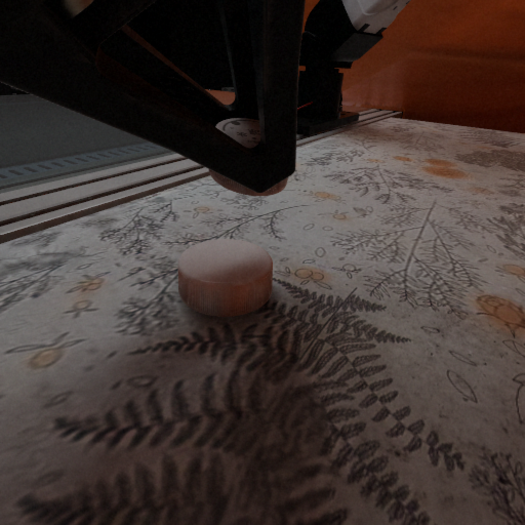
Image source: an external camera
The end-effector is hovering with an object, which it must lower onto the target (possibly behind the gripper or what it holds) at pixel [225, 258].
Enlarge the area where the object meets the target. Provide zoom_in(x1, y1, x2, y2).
zoom_in(110, 110, 340, 340)
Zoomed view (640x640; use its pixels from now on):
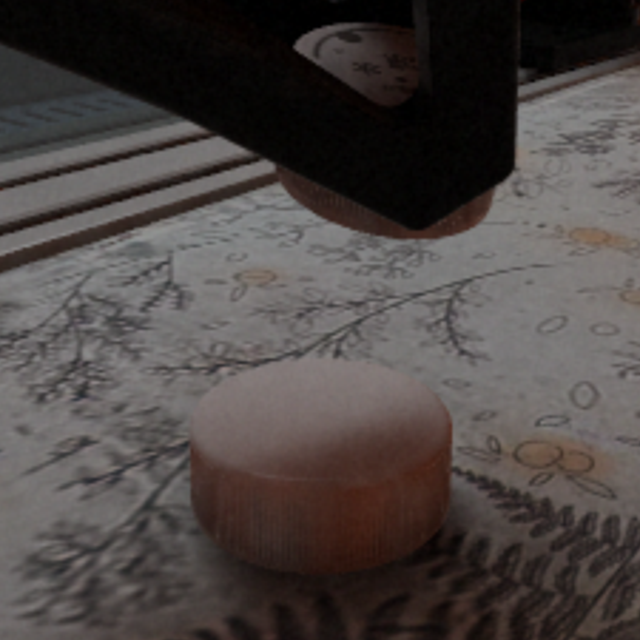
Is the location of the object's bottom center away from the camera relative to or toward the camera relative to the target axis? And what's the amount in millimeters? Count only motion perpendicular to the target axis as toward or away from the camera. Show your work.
Bottom at (384, 179), target at (322, 412)
Gap along the axis ≈ 33.9 mm
Pushed straight on, it lands at (377, 403)
Its miss has a component of 10.5 px away from the camera
Scale that way ≈ 3.29 px/mm
Offset = 10.5 / 3.29 = 3.2 mm
Answer: Away, 3.2 mm
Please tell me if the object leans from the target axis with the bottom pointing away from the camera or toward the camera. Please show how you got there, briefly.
If it were straight, the object would be seen about 74° from end-on
It's seen about 62° from end-on
Its rear end leans 74 - 62 = 12° toward the camera, so its bottom points away from the camera
Answer: Away
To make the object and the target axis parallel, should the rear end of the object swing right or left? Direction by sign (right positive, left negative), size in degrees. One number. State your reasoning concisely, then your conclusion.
Bottom at (384, 179)
10 mm back along its center line: (398, 108)
If it were straight, that would be at (387, 101)
The difference has a component of 10.7 px right
At about 7.9 px/mm, that's 10.7 / 7.9 = 1.4 mm
Its rear end leans asin(1.4 / 10) = 8° that way, so its bottom points left
Answer: -8
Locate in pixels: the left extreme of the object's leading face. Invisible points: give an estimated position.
(274, 161)
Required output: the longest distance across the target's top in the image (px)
262 px
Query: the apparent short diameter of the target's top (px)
129 px
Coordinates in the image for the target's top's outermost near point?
(317, 485)
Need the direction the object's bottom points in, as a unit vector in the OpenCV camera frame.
[-0.20, 0.72, 0.66]
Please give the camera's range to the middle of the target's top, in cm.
14.3 cm
